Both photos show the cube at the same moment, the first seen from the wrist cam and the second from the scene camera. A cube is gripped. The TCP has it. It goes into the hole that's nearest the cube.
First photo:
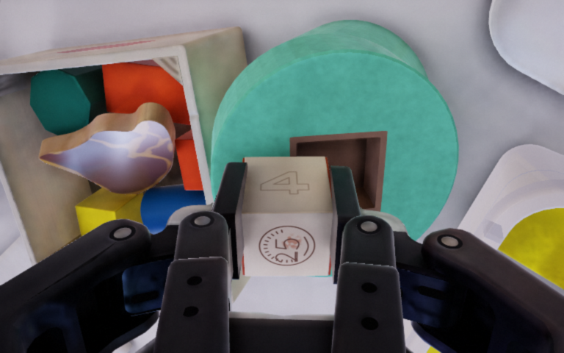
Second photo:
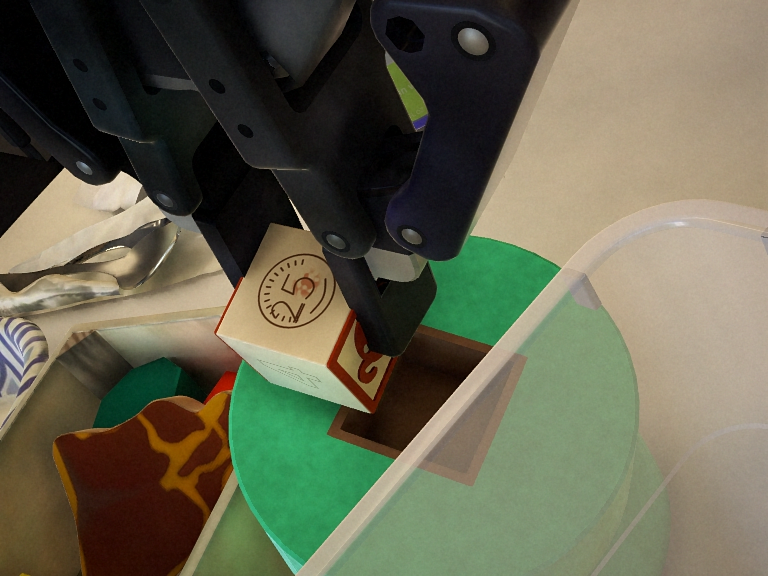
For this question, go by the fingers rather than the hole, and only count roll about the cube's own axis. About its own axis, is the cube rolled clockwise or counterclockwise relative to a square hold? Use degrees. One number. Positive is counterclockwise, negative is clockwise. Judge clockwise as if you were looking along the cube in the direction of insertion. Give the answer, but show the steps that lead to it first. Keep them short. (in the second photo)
Across its leading end, its midline runs from (319, 398) to (366, 291)
Square in the fingers, that would run from (319, 398) to (366, 292)
So it's rolled about 1° counterclockwise
Answer: 1
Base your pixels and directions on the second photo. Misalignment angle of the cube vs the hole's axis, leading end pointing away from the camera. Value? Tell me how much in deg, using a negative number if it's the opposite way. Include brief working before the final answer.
Leading end at (343, 344)
20 mm back along its center line: (311, 308)
If it were straight, that would be at (327, 297)
The difference has a component of 5.2 px towards the camera
At about 3.67 px/mm, that's 5.2 / 3.67 = 1.4 mm
Its rear end leans asin(1.4 / 20) = 4° that way, so its leading end points away from the camera
Answer: 4
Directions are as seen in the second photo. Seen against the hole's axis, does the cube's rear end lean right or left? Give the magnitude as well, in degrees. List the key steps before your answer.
Leading end at (343, 344)
20 mm back along its center line: (311, 308)
If it were straight, that would be at (327, 297)
The difference has a component of 18.1 px left
At about 4.53 px/mm, that's 18.1 / 4.53 = 4.0 mm
Its rear end leans asin(4.0 / 20) = 12° that way, so its leading end points right
Answer: left, 12°
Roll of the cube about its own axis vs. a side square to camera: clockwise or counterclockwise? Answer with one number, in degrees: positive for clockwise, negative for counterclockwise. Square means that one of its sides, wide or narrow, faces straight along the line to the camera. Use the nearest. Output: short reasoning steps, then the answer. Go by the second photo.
Across its leading end, its midline runs from (319, 398) to (366, 291)
Square to the camera, that would run from (298, 384) to (388, 304)
So it's rolled about 28° counterclockwise
Answer: -28
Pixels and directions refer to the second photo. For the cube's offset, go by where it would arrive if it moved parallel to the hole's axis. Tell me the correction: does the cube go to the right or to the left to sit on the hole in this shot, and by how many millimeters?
To the right, 15.9 millimeters
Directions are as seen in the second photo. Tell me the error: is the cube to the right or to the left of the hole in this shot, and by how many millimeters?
To the left, 15.9 millimeters
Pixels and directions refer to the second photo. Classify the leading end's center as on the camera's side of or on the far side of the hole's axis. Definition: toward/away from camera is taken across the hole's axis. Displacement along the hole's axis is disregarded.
far side
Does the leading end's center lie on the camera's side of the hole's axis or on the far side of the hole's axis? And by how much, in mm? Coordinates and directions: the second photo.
far side, 14.7 mm
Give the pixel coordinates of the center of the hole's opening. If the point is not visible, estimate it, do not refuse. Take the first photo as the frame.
(337, 176)
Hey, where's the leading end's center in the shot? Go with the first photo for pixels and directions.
(284, 188)
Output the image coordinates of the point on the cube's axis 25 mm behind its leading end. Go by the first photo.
(285, 236)
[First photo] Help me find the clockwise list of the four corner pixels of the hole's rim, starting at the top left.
(295, 142), (380, 136), (375, 208), (296, 214)
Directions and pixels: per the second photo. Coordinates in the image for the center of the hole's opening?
(428, 395)
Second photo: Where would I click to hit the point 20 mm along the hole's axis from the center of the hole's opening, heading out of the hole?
(418, 352)
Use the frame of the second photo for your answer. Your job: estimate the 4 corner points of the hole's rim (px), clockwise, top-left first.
(393, 324), (515, 361), (467, 474), (339, 429)
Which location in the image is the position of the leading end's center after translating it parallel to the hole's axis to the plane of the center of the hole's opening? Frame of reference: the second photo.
(350, 363)
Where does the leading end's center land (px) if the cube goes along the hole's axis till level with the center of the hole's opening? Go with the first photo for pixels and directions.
(282, 177)
